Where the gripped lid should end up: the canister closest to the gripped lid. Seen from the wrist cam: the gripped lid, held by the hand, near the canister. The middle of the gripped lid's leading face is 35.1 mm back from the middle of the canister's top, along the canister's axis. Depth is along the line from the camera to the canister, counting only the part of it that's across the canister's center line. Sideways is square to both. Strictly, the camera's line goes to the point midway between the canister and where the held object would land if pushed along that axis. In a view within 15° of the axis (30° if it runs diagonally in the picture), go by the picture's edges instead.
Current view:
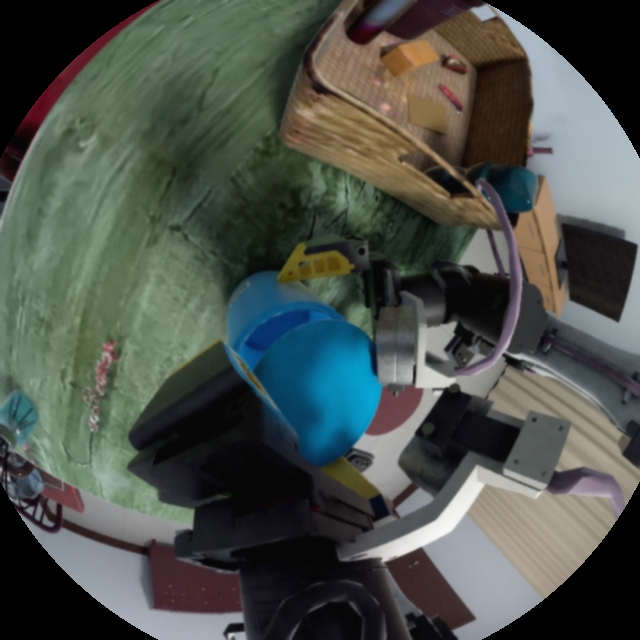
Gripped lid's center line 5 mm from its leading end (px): (326, 404)
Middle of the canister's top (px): (297, 367)
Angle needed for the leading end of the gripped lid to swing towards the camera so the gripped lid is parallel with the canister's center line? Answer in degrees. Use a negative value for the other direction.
6
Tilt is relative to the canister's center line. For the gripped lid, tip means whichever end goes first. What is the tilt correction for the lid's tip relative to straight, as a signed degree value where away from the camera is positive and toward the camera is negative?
-6°
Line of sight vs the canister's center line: 36°
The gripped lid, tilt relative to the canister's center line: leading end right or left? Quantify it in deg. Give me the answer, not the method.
Left, 18°
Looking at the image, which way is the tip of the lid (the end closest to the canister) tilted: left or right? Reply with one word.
left
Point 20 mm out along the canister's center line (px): (306, 383)
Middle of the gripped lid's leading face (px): (321, 401)
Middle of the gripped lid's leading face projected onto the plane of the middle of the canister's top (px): (304, 370)
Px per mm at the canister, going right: 1.4
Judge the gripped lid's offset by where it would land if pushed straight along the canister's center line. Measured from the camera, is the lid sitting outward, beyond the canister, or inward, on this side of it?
Outward
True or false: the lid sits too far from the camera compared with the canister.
True
